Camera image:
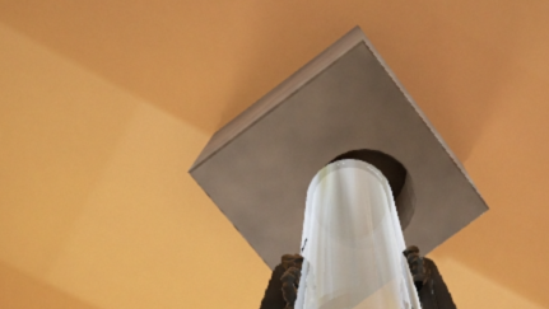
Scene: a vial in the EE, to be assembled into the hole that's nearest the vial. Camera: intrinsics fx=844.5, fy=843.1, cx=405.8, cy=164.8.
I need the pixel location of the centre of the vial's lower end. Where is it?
[349, 199]
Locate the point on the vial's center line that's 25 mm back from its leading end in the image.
[352, 239]
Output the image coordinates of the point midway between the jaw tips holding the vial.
[354, 275]
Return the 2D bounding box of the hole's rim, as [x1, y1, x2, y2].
[311, 148, 416, 249]
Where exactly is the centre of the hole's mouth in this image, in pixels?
[364, 199]
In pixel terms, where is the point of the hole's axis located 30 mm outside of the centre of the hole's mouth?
[370, 249]
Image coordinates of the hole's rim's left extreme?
[311, 204]
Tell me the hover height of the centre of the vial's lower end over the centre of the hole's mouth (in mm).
0.2
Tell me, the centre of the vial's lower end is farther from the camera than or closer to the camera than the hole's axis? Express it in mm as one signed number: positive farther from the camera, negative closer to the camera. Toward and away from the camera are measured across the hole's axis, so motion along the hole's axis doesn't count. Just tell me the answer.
-0.5
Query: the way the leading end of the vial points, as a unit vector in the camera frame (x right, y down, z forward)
[-0.08, -0.23, 0.97]
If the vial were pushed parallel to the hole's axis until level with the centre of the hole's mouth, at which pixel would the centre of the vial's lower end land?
[349, 198]
